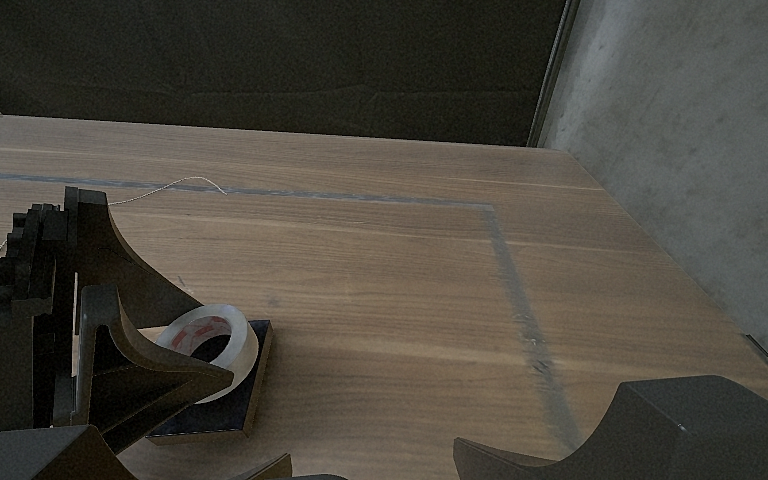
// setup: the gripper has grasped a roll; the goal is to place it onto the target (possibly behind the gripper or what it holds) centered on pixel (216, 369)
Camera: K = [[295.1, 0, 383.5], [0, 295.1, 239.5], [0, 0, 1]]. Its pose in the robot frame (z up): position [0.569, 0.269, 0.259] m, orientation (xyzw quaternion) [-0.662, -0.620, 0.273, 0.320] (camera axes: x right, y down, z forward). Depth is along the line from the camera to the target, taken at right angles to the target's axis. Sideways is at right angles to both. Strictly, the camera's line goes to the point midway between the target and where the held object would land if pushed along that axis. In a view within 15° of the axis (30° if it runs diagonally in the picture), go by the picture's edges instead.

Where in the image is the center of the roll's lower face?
(215, 358)
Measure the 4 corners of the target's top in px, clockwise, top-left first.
(196, 322), (270, 318), (242, 430), (143, 438)
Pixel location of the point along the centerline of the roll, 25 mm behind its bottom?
(202, 342)
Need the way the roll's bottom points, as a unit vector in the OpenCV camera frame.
[0.01, 0.74, 0.68]
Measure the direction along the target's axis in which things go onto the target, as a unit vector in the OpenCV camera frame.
[-0.03, 0.76, 0.65]
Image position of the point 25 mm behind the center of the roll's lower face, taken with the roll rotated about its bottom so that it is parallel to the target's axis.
(203, 341)
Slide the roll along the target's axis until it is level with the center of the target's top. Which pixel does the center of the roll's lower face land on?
(219, 364)
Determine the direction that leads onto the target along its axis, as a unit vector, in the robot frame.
[0.00, 0.00, -1.00]
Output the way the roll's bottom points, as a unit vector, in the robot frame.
[-0.04, 0.04, -1.00]
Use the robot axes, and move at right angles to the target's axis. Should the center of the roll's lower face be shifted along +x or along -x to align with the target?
+x
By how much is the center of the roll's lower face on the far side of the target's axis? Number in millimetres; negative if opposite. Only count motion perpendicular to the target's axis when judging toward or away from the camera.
1.9
